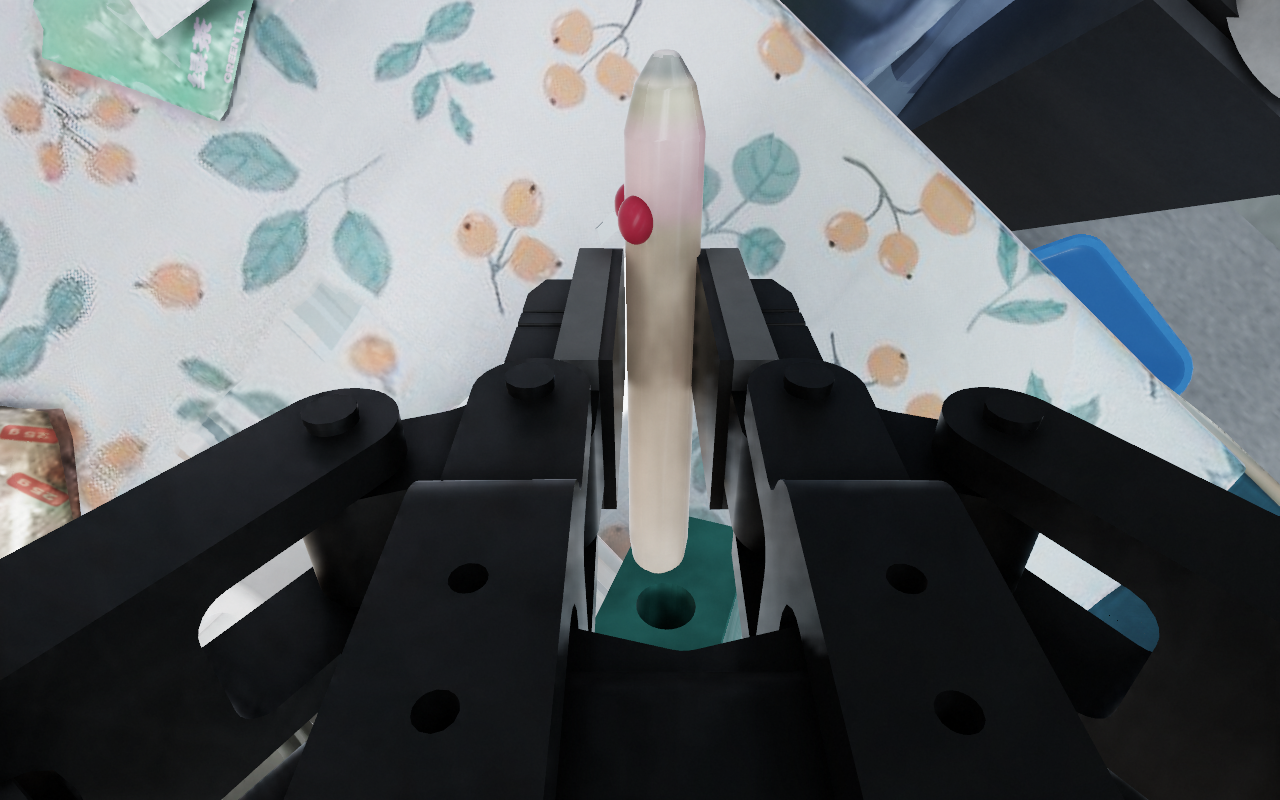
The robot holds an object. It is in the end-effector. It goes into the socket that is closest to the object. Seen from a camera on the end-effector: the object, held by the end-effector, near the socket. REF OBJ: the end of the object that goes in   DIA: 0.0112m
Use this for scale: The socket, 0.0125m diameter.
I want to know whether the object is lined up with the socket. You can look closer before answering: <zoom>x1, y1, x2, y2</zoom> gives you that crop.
<zoom>520, 360, 870, 710</zoom>
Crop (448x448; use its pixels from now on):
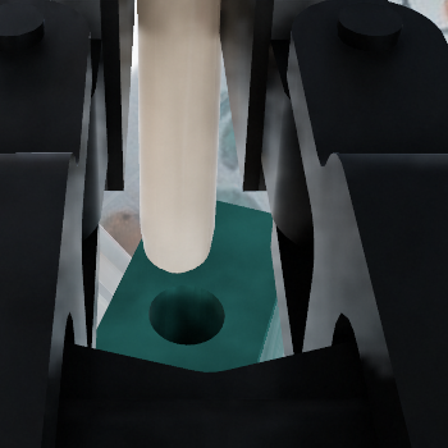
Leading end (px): (176, 261)
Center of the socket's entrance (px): (186, 314)
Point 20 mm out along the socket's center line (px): (190, 224)
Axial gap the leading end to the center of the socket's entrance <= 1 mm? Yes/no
No
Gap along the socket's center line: 13.5 mm
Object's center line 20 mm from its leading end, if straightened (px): (179, 161)
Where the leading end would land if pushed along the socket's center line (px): (175, 321)
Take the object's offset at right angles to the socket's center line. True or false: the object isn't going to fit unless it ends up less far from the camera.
False
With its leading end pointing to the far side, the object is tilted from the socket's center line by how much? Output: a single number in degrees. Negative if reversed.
0
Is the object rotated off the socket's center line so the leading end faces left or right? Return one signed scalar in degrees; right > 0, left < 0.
1
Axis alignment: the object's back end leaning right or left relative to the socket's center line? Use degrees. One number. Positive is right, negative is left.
-1
